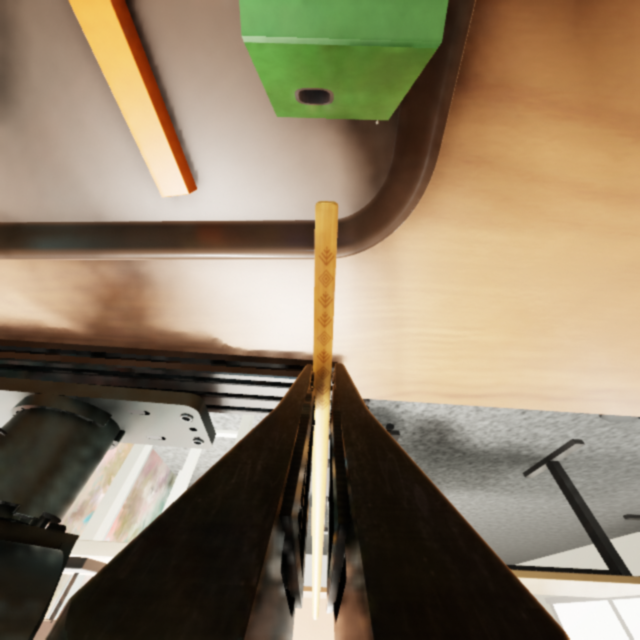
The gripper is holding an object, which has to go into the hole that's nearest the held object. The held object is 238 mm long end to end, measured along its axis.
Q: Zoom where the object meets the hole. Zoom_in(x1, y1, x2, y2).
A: zoom_in(180, 40, 480, 340)
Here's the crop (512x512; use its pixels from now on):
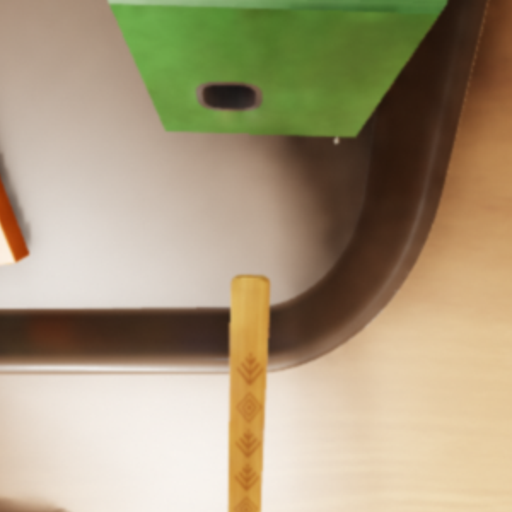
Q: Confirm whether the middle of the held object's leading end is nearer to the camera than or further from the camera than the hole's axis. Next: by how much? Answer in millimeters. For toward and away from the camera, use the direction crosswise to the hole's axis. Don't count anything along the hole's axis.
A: Further, 4.1 mm
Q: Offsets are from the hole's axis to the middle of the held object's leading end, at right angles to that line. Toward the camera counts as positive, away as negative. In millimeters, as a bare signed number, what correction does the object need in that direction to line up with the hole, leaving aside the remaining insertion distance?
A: 4.1
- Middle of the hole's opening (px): [229, 97]
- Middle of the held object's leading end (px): [250, 276]
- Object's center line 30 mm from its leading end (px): [246, 442]
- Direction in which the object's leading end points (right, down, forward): [0.02, -0.93, -0.36]
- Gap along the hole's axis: 23.1 mm
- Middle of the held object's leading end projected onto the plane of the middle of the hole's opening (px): [256, 110]
